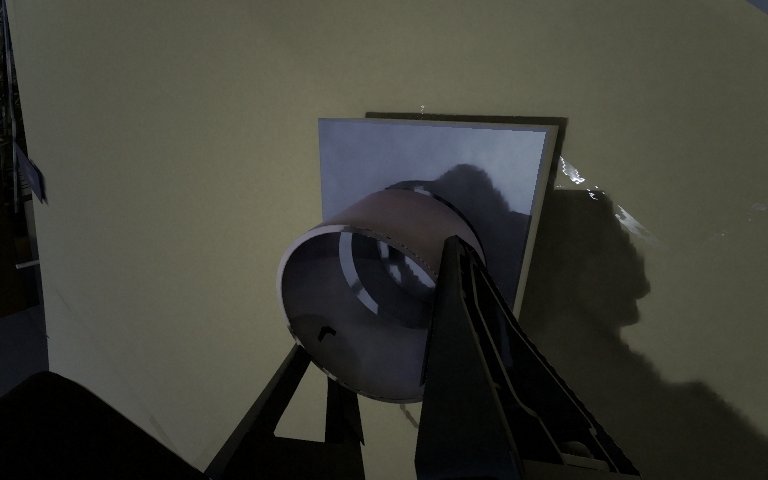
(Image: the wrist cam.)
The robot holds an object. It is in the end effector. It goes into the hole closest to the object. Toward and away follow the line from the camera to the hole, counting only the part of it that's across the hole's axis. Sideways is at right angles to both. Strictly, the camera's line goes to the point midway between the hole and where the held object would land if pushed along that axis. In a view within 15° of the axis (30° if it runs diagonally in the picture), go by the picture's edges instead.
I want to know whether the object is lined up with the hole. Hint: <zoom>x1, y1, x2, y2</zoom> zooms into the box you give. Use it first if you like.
<zoom>260, 140, 510, 390</zoom>
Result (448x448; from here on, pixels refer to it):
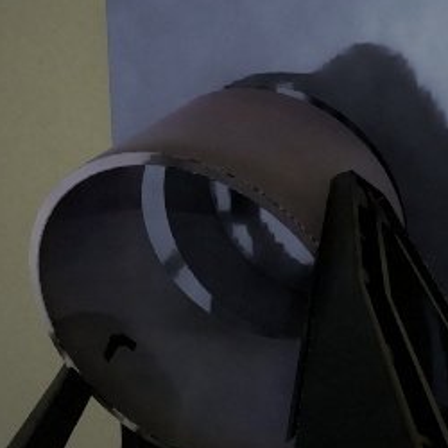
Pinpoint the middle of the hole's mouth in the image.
(271, 218)
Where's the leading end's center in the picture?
(257, 227)
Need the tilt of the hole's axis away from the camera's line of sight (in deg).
35 degrees
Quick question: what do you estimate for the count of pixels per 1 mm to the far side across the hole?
2.6
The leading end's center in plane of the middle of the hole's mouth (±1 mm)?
no
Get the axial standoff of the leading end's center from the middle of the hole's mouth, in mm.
14.4 mm
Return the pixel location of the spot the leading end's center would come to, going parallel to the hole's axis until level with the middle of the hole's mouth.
(279, 210)
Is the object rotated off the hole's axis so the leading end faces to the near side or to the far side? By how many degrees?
far side, 2 degrees
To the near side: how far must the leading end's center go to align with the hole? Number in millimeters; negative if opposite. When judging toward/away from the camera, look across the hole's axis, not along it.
-4.2
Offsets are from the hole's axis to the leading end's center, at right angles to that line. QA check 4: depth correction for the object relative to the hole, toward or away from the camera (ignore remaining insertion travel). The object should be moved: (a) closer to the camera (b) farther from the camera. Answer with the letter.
b
